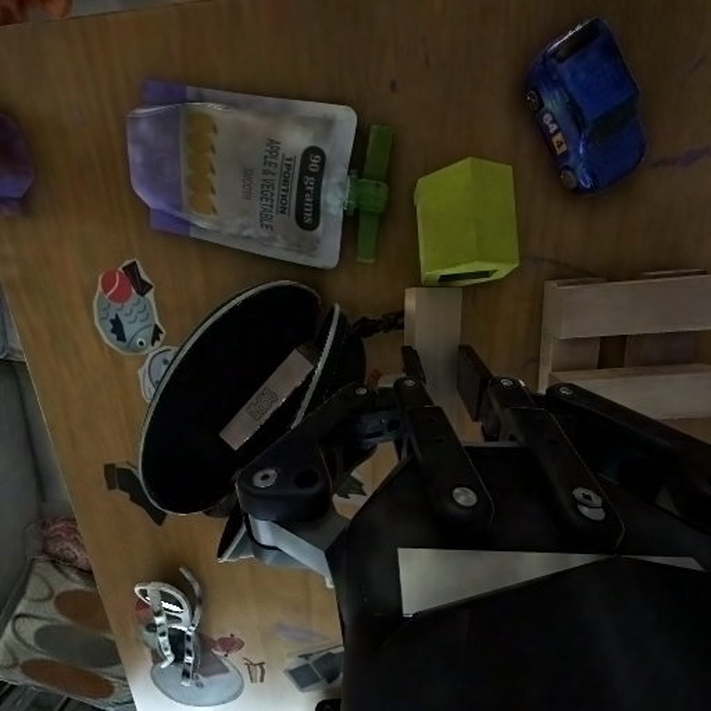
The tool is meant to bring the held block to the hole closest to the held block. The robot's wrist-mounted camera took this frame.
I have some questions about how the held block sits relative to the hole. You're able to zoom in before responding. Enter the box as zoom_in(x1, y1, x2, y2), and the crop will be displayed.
zoom_in(340, 240, 540, 440)
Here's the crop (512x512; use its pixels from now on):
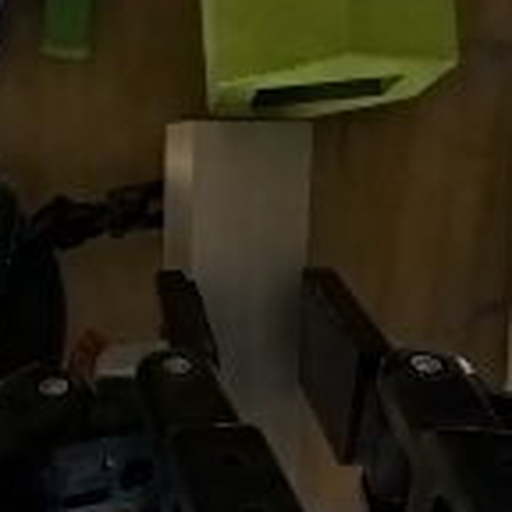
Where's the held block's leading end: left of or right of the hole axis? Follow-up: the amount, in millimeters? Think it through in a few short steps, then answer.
Leading end at (237, 122), hole at (322, 92)
Gap along the axis ≈ 2.7 mm
Pushed straight in, it lands at (236, 108)
Its miss has a component of 86.7 px left
Scale that way ≈ 5.54 px/mm
Offset = 86.7 / 5.54 = 15.6 mm
=> 15.6 mm left
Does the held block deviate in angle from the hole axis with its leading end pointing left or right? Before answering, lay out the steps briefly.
Leading end at (237, 122)
50 mm back along its center line: (229, 372)
If it were straight, that would be at (255, 379)
The difference has a component of 28.1 px left
At about 5.17 px/mm, that's 28.1 / 5.17 = 5.4 mm
Its back end leans asin(5.4 / 50) = 6° that way, so its leading end points right
=> Right
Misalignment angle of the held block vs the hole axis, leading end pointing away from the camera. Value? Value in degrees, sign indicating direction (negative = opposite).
-9
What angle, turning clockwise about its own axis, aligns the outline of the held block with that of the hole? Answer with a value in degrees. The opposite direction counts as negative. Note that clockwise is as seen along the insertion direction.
-20
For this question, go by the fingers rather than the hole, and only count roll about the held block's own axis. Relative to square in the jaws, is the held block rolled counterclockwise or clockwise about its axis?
Clockwise
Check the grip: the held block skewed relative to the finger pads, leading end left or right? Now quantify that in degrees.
0°
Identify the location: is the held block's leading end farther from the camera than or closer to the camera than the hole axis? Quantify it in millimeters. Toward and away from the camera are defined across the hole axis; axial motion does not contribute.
Hard to tell from this view: probably between 1.0 mm farther and 13.0 mm farther. A closer look or another angle would help.
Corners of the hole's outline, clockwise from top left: (257, 88), (406, 74), (382, 95), (248, 108)
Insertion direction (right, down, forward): [-0.07, -1.00, 0.02]
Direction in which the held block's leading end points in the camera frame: [0.00, -0.99, -0.16]
